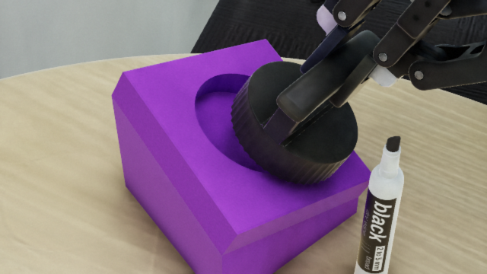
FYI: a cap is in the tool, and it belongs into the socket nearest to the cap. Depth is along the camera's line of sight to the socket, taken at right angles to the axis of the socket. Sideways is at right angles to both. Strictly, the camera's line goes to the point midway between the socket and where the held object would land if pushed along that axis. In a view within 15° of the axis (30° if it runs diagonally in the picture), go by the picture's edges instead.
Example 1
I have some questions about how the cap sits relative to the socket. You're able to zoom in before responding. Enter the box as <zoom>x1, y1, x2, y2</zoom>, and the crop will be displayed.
<zoom>80, 0, 350, 270</zoom>
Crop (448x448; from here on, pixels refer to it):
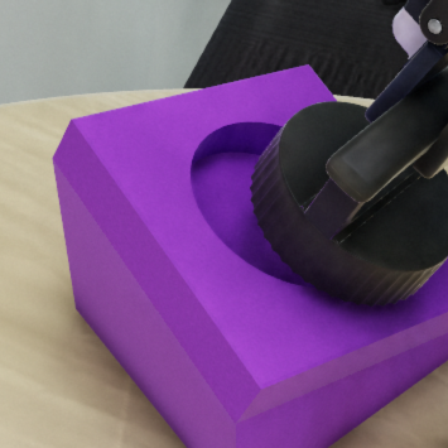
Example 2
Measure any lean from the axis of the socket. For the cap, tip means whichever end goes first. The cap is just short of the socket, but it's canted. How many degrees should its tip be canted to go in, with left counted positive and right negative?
-3°
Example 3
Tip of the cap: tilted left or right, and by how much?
Left by 3°
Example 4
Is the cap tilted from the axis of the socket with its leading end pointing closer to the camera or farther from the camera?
farther
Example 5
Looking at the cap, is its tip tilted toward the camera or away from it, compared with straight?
away
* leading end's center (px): [342, 219]
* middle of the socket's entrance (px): [288, 201]
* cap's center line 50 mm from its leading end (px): [418, 128]
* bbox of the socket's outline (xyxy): [190, 122, 382, 288]
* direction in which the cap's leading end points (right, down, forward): [-0.44, 0.56, 0.70]
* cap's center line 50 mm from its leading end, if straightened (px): [412, 120]
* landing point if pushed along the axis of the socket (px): [335, 228]
